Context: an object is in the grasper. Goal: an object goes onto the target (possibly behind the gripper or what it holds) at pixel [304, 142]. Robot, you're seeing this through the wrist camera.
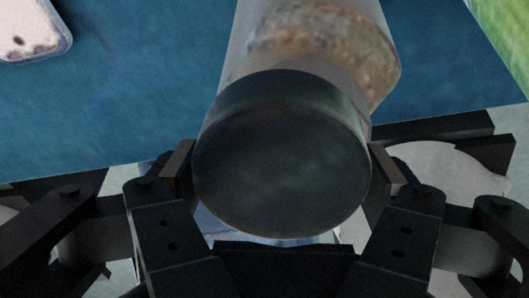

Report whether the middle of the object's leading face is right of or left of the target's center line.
left
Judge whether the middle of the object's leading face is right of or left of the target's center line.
left
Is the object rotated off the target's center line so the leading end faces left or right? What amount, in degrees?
left, 0.8 degrees
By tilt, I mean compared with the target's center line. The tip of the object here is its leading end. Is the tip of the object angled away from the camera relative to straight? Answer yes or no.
yes
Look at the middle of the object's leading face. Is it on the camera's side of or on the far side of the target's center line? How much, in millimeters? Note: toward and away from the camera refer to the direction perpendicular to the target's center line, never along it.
camera's side, 8 mm
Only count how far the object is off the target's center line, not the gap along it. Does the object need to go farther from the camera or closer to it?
Farther from the camera, by 8 mm.
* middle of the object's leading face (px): (281, 140)
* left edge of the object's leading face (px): (203, 142)
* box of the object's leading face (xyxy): [202, 68, 360, 197]
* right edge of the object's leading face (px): (360, 139)
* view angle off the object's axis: 35.5 degrees
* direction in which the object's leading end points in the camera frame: [0.04, -0.60, 0.80]
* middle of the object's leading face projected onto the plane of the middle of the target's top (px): (281, 128)
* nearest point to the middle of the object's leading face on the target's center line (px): (305, 154)
